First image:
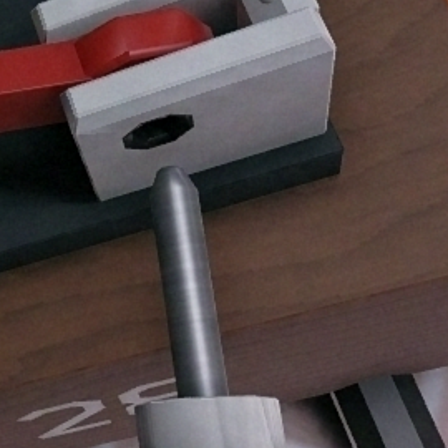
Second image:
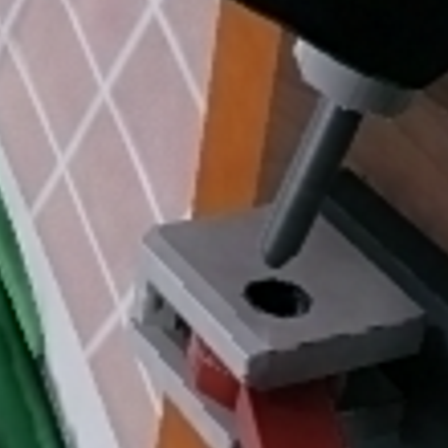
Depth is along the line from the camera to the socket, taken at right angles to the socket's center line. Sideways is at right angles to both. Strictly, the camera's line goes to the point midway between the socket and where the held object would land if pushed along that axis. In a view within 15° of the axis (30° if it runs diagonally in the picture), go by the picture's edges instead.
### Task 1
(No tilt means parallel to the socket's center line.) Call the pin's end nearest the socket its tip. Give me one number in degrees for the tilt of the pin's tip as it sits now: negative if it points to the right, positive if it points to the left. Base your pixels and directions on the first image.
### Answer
-11°
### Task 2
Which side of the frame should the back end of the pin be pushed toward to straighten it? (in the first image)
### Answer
Right
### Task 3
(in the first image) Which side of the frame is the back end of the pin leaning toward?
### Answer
Left
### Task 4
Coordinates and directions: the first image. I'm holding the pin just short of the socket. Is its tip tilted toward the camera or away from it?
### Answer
Toward the camera.
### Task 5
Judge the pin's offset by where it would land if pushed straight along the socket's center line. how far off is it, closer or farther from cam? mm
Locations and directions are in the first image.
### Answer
closer, 2.3 mm
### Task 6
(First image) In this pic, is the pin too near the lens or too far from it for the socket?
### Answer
Too near
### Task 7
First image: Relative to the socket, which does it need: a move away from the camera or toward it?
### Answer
away
